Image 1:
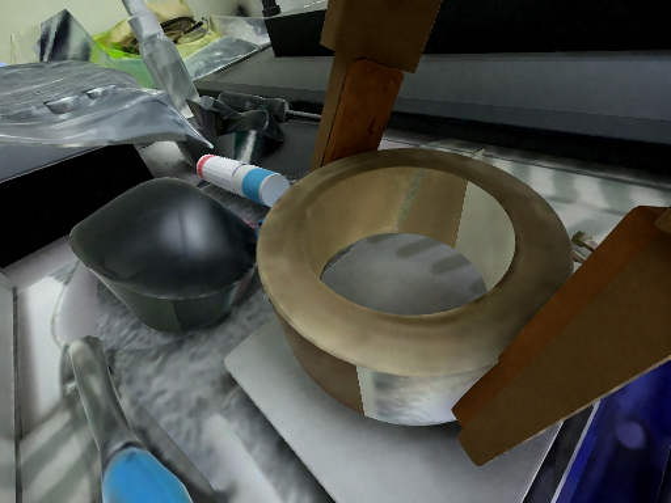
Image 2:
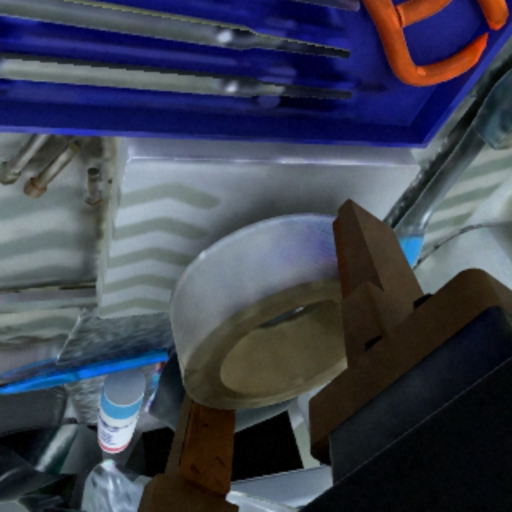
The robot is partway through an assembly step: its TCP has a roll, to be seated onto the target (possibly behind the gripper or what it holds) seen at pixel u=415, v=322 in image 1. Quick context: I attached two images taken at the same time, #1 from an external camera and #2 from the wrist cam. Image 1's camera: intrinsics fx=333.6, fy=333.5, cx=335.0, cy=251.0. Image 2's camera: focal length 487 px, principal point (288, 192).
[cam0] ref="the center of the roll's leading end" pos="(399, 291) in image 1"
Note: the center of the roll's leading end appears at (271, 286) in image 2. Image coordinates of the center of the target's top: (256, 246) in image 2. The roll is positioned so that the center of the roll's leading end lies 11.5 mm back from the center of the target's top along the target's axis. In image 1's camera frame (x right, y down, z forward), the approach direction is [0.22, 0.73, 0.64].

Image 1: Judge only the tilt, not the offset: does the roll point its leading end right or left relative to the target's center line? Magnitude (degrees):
Left, 6°
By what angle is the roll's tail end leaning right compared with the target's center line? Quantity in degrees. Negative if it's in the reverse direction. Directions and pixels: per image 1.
6
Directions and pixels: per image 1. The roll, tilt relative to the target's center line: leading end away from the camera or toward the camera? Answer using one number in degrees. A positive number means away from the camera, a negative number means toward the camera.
4
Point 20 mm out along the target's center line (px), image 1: (408, 262)
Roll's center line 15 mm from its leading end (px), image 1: (400, 242)
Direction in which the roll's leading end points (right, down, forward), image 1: [0.12, 0.69, 0.71]
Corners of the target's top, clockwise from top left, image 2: (125, 157), (425, 166), (327, 294), (97, 321)
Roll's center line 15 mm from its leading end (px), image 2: (290, 335)
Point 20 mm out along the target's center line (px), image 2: (278, 311)
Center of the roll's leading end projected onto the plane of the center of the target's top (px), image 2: (259, 250)
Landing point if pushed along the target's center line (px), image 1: (404, 322)
